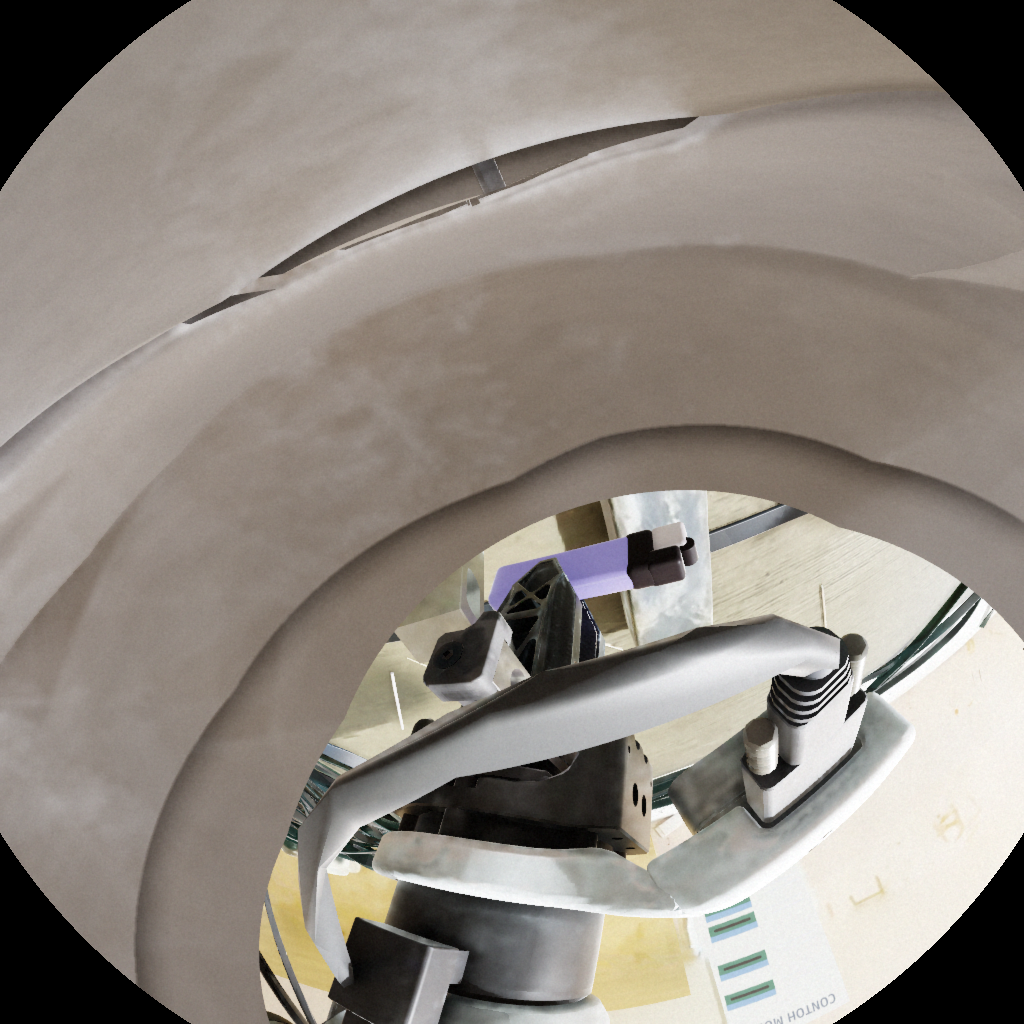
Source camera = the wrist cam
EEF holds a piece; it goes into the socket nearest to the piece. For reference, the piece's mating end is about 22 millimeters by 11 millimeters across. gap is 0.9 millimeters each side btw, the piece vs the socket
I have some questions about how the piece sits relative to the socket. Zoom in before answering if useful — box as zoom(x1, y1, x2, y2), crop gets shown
zoom(430, 440, 720, 730)
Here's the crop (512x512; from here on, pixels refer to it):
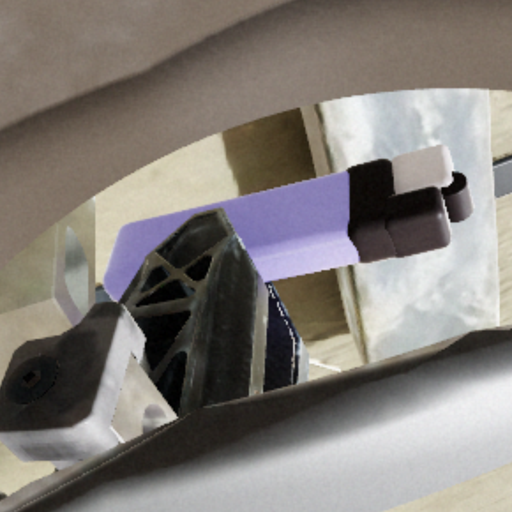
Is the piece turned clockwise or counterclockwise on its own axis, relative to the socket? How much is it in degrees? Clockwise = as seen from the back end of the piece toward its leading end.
Counterclockwise, 1 degree
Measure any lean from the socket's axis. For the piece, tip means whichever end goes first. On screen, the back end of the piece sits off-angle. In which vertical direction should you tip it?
Up
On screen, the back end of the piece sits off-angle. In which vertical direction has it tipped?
Down
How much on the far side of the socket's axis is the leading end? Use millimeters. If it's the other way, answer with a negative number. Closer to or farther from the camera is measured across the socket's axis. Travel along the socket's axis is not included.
10
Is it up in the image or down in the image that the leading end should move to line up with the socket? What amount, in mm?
Up, 2 mm
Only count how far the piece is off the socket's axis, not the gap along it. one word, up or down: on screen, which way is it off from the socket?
down
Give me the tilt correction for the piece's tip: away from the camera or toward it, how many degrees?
Toward the camera, 16°
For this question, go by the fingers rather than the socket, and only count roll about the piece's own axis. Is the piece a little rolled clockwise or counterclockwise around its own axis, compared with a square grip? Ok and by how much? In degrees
Counterclockwise, 2 degrees
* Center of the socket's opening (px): [76, 270]
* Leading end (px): [115, 266]
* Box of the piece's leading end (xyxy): [98, 229, 130, 304]
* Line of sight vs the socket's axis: 74 degrees
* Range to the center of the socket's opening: 16.9 cm
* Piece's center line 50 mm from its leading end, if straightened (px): [314, 197]
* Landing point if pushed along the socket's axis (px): [89, 274]
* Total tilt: 18 degrees
